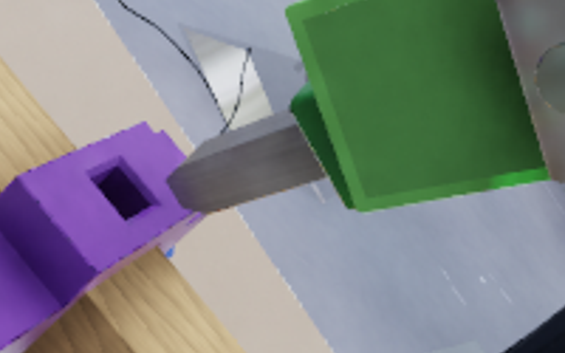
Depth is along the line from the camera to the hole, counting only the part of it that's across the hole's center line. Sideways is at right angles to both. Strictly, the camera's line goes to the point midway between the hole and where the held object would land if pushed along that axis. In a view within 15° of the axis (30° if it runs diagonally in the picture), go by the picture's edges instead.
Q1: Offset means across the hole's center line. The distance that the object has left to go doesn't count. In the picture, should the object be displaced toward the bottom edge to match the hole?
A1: No

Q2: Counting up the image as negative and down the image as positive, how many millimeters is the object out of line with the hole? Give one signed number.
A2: +5.6 mm

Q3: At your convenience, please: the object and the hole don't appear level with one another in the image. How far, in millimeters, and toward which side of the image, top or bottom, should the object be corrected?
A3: Toward the top, 5.6 mm

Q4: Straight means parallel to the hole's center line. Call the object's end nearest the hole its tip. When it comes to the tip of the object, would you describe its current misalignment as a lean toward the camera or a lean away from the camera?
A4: Away

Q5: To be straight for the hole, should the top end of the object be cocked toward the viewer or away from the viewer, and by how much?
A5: Away from the viewer, 14.4°

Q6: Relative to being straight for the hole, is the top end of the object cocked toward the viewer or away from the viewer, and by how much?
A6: Toward the viewer, 14.4°

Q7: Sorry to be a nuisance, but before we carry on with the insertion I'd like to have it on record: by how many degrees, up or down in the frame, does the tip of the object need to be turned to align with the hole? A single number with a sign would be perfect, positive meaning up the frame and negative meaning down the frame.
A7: -17.4°

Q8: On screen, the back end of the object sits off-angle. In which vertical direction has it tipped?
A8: Down

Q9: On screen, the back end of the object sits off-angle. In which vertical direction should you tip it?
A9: Up

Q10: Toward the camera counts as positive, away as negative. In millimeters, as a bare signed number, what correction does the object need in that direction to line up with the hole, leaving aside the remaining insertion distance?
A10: -6.1

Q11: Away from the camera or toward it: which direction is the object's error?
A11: Toward the camera.

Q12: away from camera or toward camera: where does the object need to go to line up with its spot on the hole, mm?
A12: away from camera, 6.1 mm

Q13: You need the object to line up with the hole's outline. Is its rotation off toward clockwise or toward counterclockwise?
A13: It's off toward counterclockwise.

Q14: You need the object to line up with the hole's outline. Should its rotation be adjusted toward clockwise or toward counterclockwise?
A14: It should be adjusted toward clockwise.
